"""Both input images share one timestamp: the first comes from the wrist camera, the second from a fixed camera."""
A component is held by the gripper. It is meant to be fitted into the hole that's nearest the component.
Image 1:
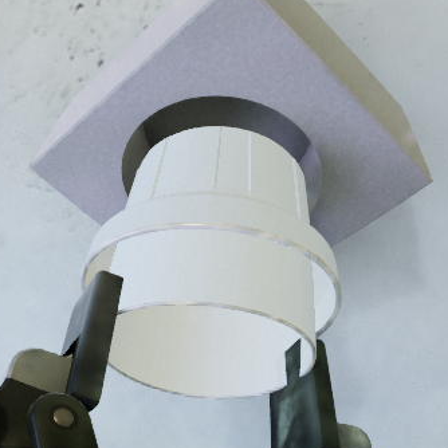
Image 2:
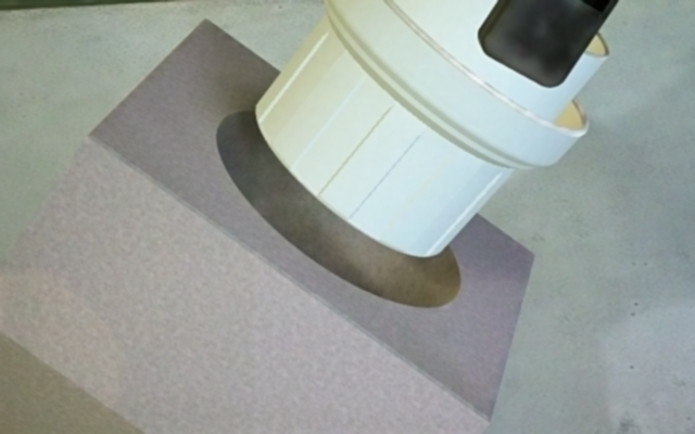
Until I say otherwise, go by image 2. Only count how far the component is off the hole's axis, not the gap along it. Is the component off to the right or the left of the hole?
It's off to the left.

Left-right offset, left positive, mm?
2.8 mm

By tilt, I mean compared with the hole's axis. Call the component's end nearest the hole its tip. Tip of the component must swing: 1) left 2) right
2

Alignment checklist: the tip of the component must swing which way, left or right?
right

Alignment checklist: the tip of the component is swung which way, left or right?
left

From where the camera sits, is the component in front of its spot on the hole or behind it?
in front

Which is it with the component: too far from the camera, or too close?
Too close to the camera, 2.2 mm.

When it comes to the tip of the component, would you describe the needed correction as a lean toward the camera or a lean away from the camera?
Away

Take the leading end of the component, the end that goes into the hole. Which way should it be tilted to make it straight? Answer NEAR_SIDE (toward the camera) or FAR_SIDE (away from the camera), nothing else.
FAR_SIDE

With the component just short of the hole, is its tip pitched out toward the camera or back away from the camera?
Out toward the camera
